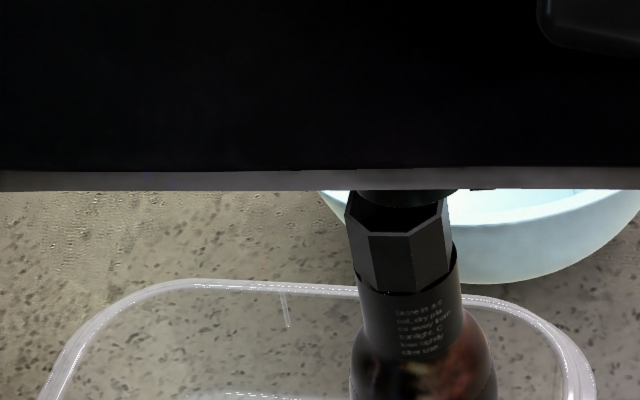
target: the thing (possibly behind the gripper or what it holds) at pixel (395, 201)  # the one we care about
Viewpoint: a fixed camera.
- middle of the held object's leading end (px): (412, 171)
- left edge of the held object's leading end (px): (351, 180)
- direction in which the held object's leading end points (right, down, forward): [0.15, 0.80, 0.58]
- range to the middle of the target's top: 32.4 cm
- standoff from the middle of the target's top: 3.4 mm
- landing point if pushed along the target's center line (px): (413, 180)

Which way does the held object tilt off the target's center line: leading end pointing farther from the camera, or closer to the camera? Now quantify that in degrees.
6 deg closer

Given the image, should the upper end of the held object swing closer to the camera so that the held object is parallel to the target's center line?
yes

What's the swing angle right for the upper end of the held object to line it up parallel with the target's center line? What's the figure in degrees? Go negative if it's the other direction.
-1

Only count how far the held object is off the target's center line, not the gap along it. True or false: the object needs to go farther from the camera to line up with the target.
False
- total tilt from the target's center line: 6 deg
